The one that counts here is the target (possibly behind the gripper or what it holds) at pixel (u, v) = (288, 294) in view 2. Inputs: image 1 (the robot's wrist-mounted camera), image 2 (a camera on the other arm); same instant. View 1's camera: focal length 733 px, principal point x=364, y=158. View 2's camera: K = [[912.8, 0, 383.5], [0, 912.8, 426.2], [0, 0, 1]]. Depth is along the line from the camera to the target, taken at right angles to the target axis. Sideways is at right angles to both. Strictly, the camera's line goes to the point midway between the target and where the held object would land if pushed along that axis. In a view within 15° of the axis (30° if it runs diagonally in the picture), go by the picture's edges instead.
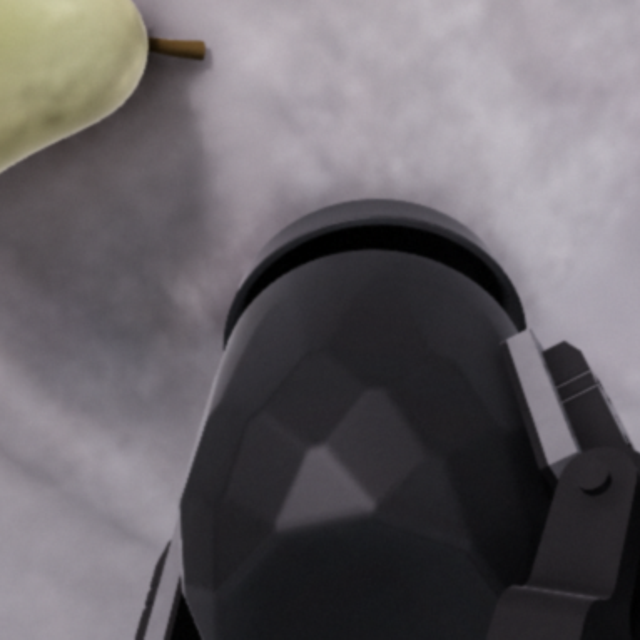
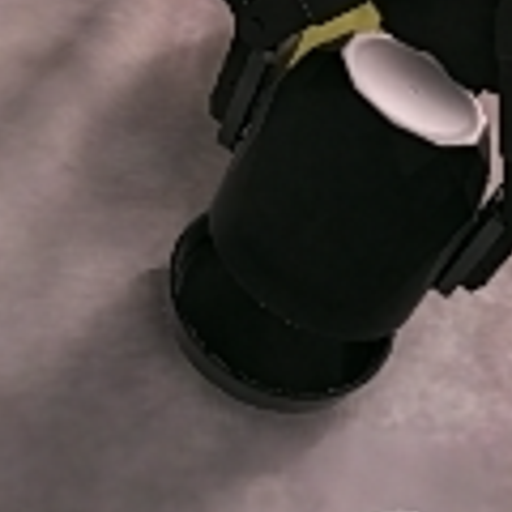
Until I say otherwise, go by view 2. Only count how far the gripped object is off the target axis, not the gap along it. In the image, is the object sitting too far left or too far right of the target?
Right

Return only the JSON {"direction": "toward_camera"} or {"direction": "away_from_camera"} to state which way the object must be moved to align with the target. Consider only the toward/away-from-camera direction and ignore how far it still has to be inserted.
{"direction": "toward_camera"}

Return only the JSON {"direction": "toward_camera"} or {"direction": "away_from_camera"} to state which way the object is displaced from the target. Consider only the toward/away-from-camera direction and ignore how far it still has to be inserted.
{"direction": "away_from_camera"}

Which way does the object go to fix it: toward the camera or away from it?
Toward the camera, 5 mm.

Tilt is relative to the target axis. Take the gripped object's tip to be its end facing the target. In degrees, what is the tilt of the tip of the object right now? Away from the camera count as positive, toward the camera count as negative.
-9°

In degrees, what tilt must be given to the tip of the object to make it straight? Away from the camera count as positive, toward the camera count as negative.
+9°

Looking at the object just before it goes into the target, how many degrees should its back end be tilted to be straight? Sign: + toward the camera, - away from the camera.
+9°
